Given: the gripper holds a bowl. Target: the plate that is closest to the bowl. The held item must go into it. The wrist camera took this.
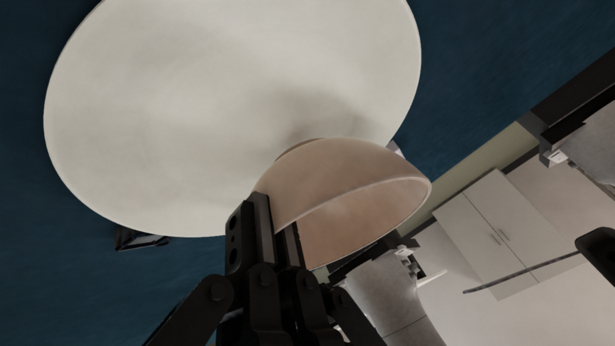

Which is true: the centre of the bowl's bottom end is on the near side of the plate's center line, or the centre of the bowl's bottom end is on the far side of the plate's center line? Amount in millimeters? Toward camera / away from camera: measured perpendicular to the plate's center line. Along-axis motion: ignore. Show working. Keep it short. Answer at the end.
Leading end at (305, 164), plate at (271, 149)
Gap along the axis ≈ 3.9 mm
Pushed straight in, it lands at (303, 160)
Its miss has a component of 24.3 px to the far side
Scale that way ≈ 0.87 px/mm
Offset = 24.3 / 0.87 = 27.9 mm
Final answer: Far side, 27.9 mm

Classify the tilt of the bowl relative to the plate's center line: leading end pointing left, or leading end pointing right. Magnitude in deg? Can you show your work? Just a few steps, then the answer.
Leading end at (305, 164)
50 mm back along its center line: (336, 227)
If it were straight, that would be at (338, 226)
The difference has a component of 2.7 px left
At about 1.63 px/mm, that's 2.7 / 1.63 = 1.7 mm
Its tail end leans asin(1.7 / 50) = 2° that way, so its leading end points right
Final answer: Right, 2 deg

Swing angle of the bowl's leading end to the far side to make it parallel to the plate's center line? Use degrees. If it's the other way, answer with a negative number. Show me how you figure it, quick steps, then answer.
If it were straight, the bowl would be seen about 58° from end-on
It's seen about 59° from end-on
Its tail end leans 59 - 58 = 1° to the far side, so its leading end points to the near side
Final answer: +1

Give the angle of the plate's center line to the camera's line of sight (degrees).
52 deg

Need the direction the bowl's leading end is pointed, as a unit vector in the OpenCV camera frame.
[-0.38, -0.79, 0.49]

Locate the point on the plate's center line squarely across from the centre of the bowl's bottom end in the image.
(274, 153)
